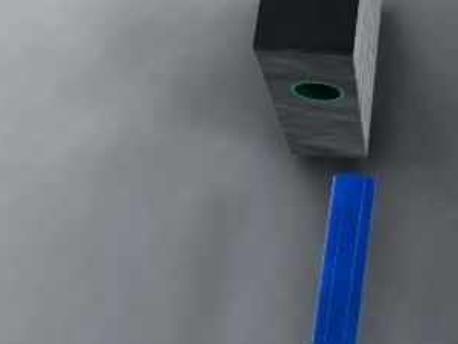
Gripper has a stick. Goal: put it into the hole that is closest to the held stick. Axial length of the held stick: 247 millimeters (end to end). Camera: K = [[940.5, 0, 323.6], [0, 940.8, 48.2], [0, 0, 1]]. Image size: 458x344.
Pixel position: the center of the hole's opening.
[317, 91]
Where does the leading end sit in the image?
[354, 179]
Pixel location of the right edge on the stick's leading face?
[375, 182]
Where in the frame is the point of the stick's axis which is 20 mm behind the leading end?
[342, 285]
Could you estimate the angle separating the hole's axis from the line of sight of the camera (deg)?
69 degrees
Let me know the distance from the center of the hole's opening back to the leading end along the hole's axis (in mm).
15.6 mm
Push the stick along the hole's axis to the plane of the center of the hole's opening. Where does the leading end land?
[362, 103]
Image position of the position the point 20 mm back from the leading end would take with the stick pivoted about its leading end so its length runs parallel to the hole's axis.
[344, 285]
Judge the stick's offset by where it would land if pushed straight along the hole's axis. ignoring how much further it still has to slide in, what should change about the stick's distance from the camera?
make it closer
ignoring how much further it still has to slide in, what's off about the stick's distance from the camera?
it's too far
